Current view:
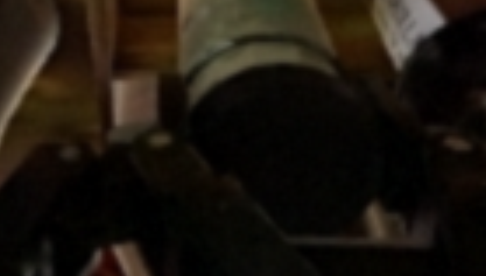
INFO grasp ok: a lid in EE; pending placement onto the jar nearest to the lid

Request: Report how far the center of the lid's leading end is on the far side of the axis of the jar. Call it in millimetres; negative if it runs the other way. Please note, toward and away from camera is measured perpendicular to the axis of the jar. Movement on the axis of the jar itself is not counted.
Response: 0
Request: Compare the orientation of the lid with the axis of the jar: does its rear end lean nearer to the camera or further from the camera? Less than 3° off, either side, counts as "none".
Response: Nearer
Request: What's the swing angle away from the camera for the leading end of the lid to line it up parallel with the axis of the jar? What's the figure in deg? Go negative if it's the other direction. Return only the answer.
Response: -10
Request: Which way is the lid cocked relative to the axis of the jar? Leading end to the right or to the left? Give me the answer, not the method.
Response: Left
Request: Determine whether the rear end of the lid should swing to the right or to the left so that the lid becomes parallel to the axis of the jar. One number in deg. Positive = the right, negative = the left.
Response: -5
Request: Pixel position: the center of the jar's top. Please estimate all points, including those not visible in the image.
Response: (266, 128)
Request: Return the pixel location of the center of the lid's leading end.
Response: (272, 149)
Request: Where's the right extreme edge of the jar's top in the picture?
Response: (350, 113)
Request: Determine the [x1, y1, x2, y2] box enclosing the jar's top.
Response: [187, 63, 349, 183]
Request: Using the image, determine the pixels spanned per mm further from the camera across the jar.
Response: 2.7
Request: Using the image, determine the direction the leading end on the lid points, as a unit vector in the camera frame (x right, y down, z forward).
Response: [0.01, -0.46, 0.89]
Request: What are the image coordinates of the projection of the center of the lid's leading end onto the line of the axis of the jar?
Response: (270, 148)
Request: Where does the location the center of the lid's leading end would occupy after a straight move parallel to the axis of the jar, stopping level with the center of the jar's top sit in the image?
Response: (268, 129)
